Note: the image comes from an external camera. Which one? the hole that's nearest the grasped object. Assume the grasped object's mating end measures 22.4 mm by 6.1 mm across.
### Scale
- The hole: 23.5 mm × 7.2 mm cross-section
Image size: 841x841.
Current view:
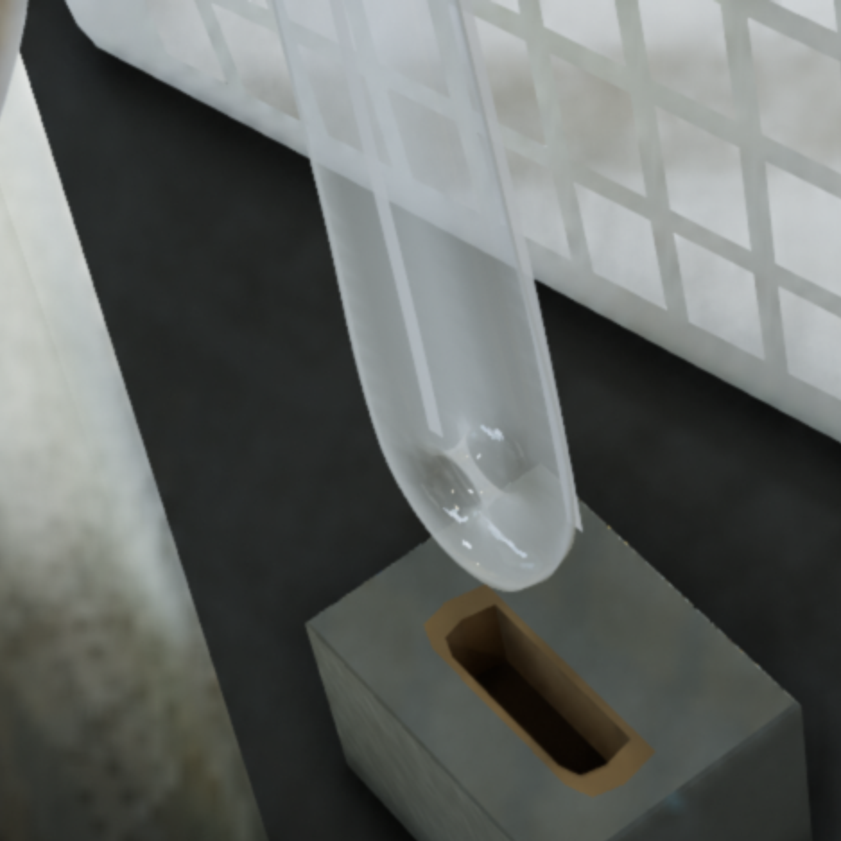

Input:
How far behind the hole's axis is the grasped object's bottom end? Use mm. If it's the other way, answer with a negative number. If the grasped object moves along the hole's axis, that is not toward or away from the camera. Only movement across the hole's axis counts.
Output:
-1
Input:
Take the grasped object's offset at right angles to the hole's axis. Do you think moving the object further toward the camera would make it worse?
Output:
Yes
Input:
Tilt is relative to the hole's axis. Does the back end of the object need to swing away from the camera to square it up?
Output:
No
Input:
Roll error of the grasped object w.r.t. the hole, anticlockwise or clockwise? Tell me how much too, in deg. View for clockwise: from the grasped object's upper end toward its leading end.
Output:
6° anticlockwise
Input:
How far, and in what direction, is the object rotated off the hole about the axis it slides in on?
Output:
6 degrees counterclockwise
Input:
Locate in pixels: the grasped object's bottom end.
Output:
(492, 567)
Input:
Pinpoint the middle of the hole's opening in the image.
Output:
(533, 689)
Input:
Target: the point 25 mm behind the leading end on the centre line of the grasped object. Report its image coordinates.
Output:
(450, 371)
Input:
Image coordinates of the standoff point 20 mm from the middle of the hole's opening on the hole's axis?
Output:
(508, 569)
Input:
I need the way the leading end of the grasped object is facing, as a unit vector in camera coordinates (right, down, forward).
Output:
[0.16, 0.70, 0.70]
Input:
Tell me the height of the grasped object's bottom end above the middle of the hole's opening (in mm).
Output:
22
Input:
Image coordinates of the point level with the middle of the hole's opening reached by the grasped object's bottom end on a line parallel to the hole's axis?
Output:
(521, 703)
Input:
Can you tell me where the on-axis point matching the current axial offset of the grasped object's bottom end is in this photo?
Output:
(505, 553)
